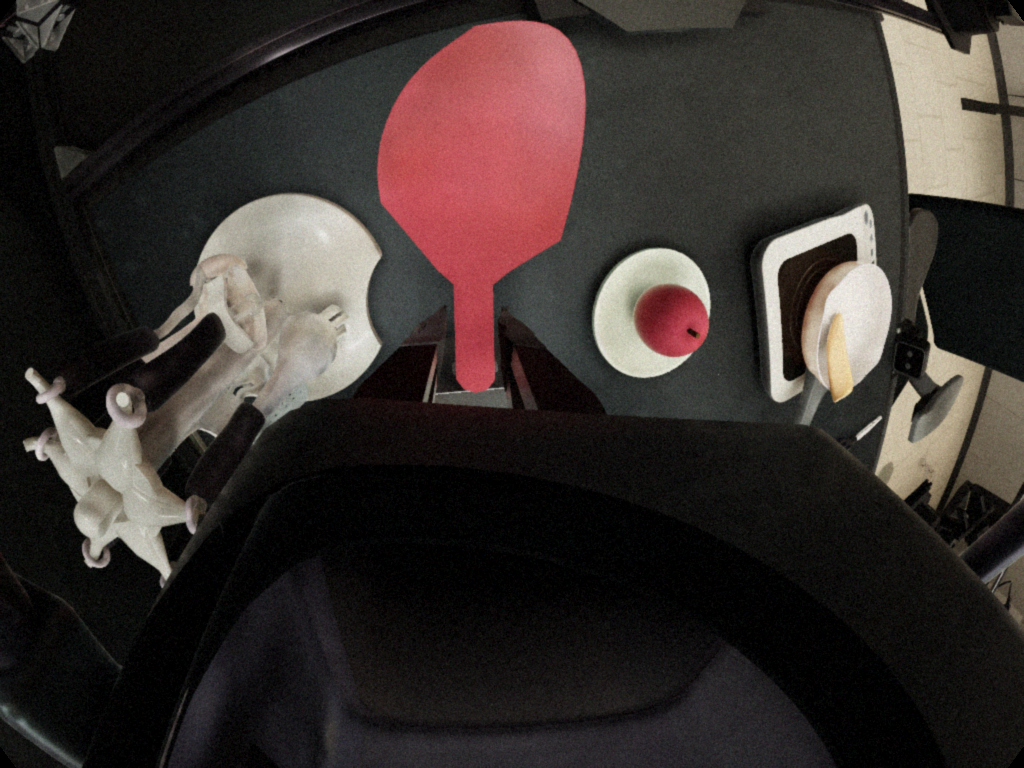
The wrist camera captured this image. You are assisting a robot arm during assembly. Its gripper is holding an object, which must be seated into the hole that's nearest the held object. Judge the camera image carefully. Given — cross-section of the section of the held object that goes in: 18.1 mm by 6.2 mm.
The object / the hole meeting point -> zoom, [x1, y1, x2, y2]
[390, 220, 610, 440]
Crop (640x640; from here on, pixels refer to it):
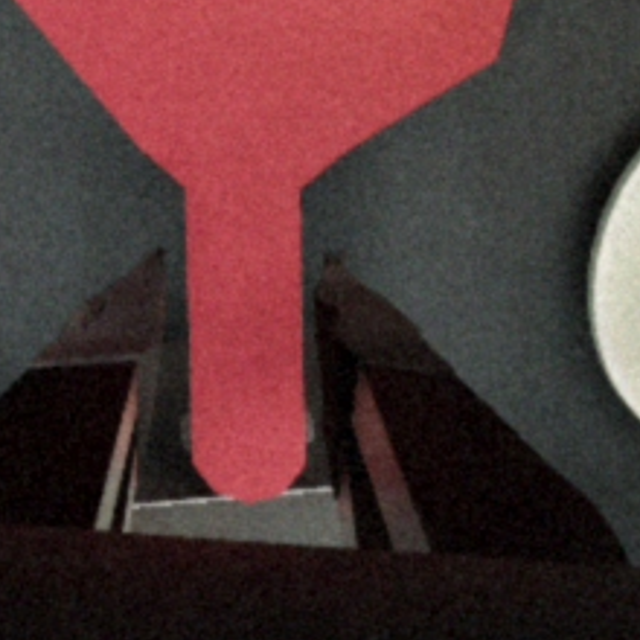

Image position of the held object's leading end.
(245, 487)

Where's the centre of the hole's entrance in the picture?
(247, 428)

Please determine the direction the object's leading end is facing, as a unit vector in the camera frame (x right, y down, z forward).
[-0.10, 0.57, 0.82]

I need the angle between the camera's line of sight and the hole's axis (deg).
41

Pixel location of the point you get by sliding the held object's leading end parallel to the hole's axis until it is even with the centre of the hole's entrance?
(245, 493)

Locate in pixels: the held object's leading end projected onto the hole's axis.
(247, 421)

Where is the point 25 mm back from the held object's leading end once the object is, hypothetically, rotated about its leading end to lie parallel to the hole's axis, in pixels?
(248, 383)

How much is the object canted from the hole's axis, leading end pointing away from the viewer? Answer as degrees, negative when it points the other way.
4

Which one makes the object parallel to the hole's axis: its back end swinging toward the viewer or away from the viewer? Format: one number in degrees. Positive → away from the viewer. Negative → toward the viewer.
4

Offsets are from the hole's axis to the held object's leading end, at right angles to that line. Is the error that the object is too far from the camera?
No

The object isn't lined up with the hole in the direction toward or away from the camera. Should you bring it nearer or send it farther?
Farther

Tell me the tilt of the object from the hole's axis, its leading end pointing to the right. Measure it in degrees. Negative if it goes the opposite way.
-1

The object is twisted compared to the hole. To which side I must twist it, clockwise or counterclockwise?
Counterclockwise

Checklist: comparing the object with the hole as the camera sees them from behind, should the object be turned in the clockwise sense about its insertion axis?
No
